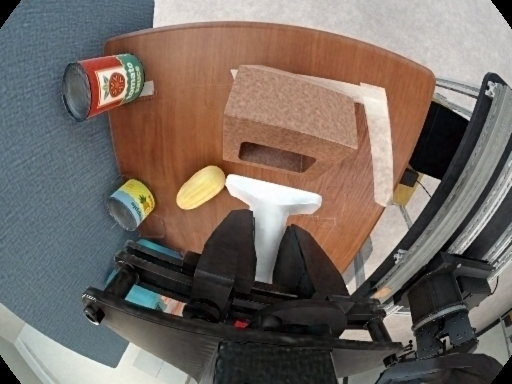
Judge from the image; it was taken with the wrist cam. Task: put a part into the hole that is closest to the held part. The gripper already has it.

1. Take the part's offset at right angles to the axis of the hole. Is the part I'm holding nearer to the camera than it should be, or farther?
It's nearer than it should be.
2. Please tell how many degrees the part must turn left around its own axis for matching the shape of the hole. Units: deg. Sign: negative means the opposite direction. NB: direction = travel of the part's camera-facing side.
-10.9
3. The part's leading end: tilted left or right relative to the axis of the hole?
Right
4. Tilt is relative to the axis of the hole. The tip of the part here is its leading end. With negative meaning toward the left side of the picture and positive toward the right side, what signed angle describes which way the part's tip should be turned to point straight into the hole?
-5.2°
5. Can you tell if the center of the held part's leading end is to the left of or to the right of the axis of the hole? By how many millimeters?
Right, 1.7 mm
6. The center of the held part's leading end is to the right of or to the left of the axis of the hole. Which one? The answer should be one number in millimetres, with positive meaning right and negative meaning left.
1.7
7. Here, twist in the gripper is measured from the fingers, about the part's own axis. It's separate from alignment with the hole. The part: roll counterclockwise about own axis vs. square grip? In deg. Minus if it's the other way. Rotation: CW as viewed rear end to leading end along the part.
12.0
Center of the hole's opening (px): [275, 158]
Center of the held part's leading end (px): [274, 191]
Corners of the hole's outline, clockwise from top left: [241, 140], [318, 158], [302, 173], [237, 159]
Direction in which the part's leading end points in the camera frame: [0.25, -0.93, 0.27]
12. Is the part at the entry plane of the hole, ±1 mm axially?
No
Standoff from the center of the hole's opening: 32.8 mm
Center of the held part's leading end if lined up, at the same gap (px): [269, 203]
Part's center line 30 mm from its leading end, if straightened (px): [265, 248]
